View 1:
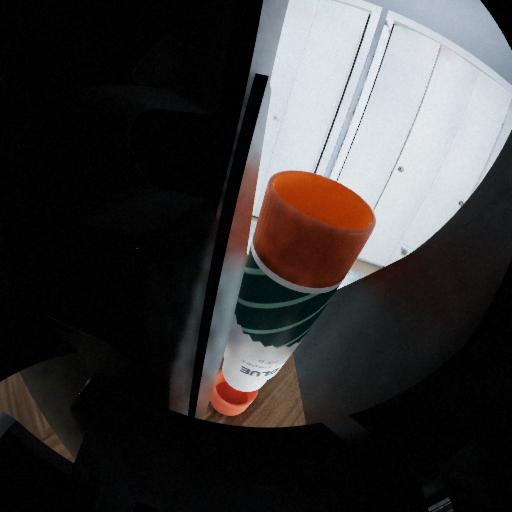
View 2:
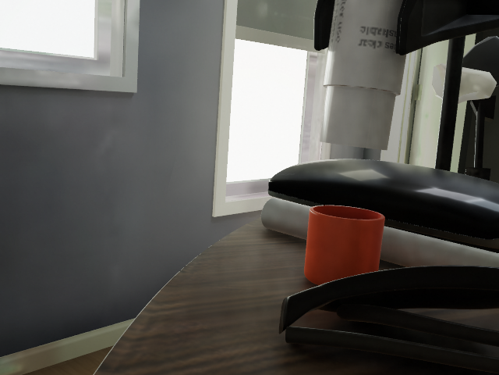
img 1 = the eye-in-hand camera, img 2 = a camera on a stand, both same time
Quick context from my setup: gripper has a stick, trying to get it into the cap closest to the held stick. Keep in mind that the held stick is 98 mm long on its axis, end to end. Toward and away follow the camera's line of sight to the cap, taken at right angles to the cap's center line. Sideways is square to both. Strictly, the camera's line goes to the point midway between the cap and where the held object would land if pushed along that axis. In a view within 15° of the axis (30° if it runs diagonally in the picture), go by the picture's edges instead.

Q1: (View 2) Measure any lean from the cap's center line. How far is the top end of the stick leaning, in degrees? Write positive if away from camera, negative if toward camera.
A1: +2°
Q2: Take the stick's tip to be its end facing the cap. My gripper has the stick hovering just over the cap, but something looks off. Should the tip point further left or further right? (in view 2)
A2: Further right.
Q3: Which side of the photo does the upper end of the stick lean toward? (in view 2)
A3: The right.
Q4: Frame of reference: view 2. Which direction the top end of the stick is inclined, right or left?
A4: It is inclined to the right.
